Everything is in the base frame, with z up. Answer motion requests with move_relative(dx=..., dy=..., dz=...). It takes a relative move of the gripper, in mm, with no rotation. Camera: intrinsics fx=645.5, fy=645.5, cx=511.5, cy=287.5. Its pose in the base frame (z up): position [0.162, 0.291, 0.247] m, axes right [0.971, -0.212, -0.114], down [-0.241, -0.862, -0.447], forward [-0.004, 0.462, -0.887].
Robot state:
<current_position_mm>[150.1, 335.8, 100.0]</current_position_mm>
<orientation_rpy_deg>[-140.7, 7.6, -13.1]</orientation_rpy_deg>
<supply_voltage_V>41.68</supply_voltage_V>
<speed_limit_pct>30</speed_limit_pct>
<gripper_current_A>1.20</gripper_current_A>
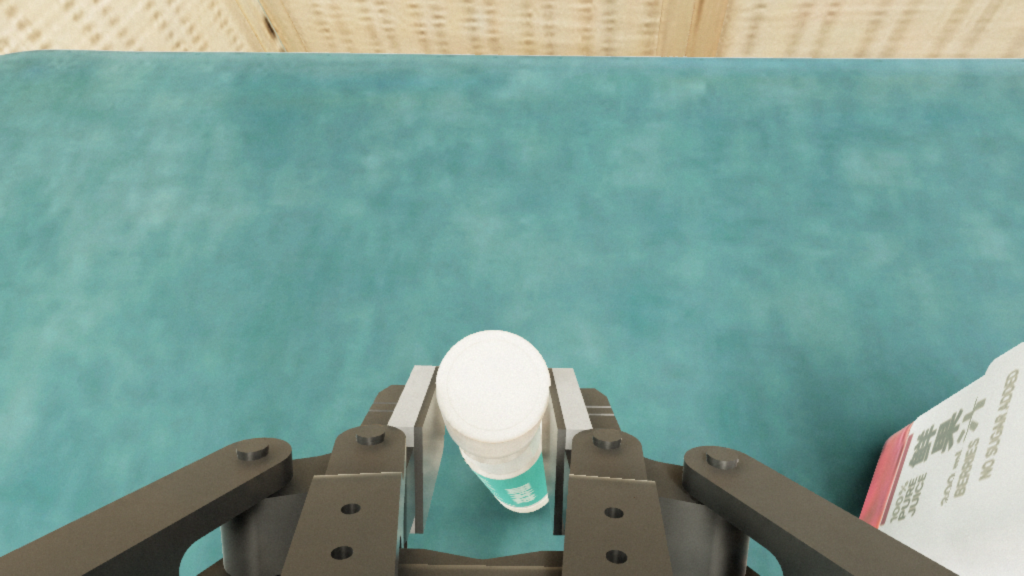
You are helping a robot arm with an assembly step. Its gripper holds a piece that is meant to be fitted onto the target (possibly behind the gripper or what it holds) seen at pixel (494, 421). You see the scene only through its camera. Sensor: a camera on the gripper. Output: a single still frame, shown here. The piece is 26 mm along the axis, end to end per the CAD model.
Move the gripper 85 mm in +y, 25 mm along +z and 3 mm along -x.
move_relative(dx=-3.0, dy=85.0, dz=25.0)
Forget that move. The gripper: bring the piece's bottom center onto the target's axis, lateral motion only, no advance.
move_relative(dx=-0.6, dy=-1.9, dz=0.0)
